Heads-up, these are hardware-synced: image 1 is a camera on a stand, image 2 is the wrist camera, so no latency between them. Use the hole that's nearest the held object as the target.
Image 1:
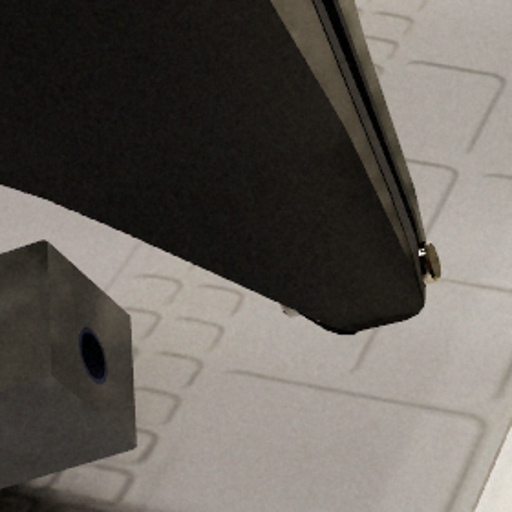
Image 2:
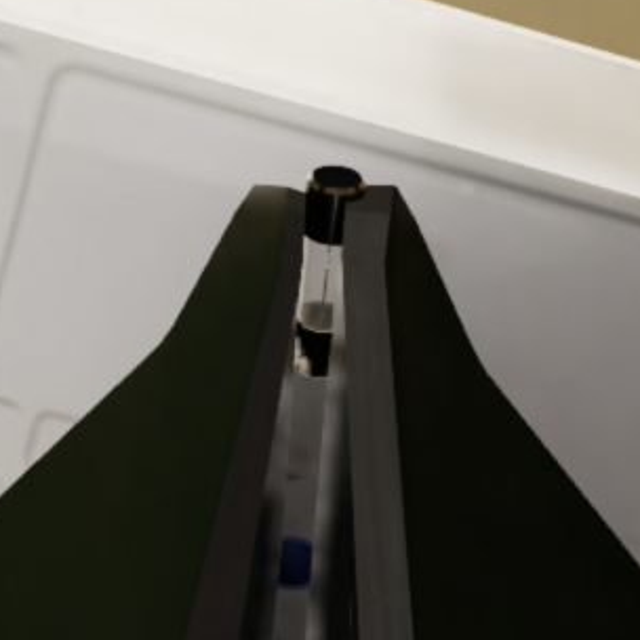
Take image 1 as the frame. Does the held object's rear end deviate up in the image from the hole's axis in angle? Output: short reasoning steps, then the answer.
Leading end at (283, 298)
10 mm back along its center line: (360, 279)
If it were straight, that would be at (358, 274)
The difference has a component of 4.5 px down in the image
At about 8.33 px/mm, that's 4.5 / 8.33 = 0.5 mm
Its rear end leans asin(0.5 / 10) = 3° that way, so its leading end points up in the image
So: no

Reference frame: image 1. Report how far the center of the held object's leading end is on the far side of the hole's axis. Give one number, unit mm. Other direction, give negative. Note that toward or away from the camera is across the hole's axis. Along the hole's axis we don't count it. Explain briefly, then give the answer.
Image 1: leading end at (283, 298), hole at (93, 355)
Image 2: leading end at (316, 364), hole at (291, 562)
Let g be the gap along the axis, d the offset away from image 1's camera, and s the offset downward in image 1
s ≈ 0.1 mm
In image 1 it looks 23.9 mm out along the axis: 0.91 g + 0.4 d = 23.9
In image 2 it looks 0.3 mm across the axis (right is positive): -0.89 d + 0.45 s = 0.3
Solving: g = 26.4 mm, d = -0.3 mm
So: -0.3

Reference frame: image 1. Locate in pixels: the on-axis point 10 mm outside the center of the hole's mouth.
(164, 333)

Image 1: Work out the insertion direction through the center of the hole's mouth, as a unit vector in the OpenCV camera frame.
[-0.91, 0.29, 0.28]

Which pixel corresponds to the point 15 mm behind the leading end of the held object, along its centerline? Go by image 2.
(332, 222)

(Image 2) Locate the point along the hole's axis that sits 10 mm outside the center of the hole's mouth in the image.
(299, 492)

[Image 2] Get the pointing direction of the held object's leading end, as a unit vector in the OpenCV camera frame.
[-0.08, 0.87, 0.50]

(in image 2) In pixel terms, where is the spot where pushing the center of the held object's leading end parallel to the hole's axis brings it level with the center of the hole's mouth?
(294, 563)

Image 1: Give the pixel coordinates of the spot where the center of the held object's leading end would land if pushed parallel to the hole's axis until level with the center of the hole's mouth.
(92, 357)
